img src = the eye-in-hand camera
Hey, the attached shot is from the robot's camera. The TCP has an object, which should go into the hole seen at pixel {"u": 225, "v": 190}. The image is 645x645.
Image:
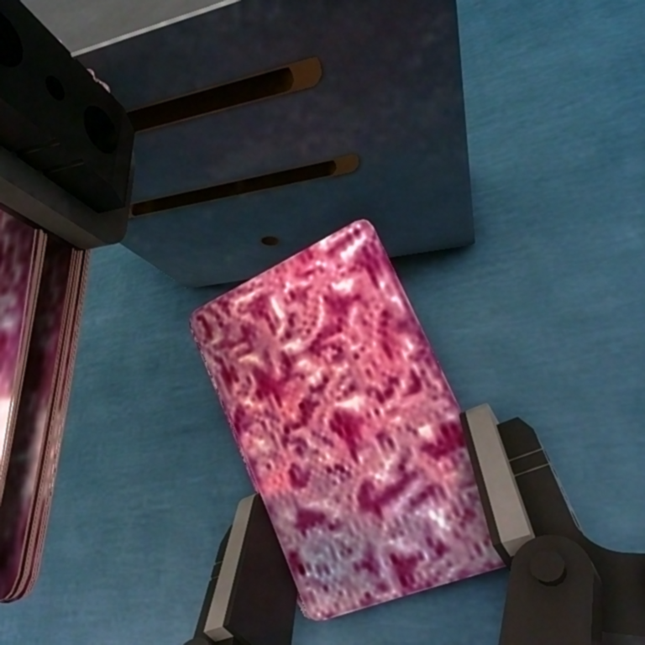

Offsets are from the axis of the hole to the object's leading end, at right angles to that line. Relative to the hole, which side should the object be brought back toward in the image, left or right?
Left
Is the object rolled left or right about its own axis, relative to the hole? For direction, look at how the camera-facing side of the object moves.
Left
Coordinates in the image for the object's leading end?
(270, 269)
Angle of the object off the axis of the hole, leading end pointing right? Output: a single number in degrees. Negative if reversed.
-24
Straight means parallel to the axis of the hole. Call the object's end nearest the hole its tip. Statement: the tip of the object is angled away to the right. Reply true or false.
false
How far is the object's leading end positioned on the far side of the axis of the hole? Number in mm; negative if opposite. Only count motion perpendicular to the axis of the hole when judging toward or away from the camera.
5.2
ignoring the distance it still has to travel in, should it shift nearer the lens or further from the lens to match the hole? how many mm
nearer the lens, 5.2 mm
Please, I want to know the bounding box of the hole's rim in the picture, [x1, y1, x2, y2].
[129, 161, 333, 216]
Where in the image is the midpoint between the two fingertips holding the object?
(373, 484)
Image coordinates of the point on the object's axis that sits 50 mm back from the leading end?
(347, 448)
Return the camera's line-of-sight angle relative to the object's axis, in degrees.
75°
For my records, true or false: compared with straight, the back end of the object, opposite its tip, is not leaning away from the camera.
False
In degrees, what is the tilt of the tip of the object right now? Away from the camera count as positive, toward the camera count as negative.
-7°
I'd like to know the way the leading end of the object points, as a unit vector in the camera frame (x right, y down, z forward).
[-0.40, -0.91, 0.13]
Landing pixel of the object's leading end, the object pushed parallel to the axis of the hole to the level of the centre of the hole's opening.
(271, 205)
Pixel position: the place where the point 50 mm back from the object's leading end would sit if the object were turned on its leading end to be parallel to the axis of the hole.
(265, 467)
